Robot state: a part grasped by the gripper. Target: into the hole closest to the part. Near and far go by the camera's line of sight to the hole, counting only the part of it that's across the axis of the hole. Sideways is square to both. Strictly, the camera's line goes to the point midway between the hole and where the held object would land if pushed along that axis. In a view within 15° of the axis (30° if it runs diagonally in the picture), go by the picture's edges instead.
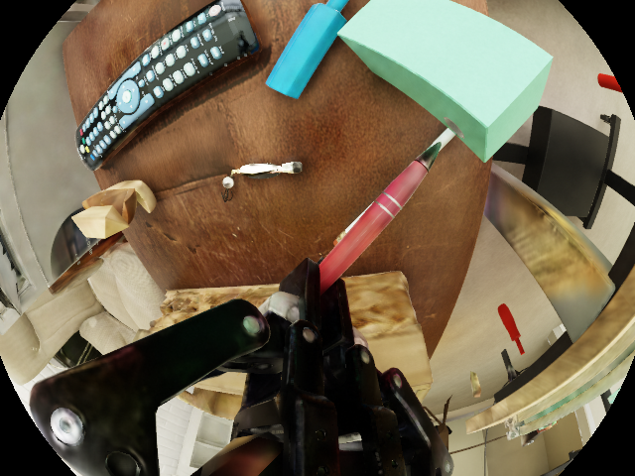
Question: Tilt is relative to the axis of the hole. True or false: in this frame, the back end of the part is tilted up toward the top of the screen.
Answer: False
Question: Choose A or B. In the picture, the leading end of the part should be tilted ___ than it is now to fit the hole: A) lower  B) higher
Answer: A
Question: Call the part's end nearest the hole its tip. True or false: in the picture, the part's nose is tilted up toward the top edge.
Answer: True
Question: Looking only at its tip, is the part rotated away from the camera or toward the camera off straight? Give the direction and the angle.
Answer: Away from the camera, 18°
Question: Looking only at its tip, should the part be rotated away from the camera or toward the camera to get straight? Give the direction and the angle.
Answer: Toward the camera, 18°
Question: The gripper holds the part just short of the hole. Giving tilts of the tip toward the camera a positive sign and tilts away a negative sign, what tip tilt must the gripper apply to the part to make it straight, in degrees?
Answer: +18°
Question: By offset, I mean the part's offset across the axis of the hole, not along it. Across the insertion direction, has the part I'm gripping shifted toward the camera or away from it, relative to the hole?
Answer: It has shifted toward the camera.
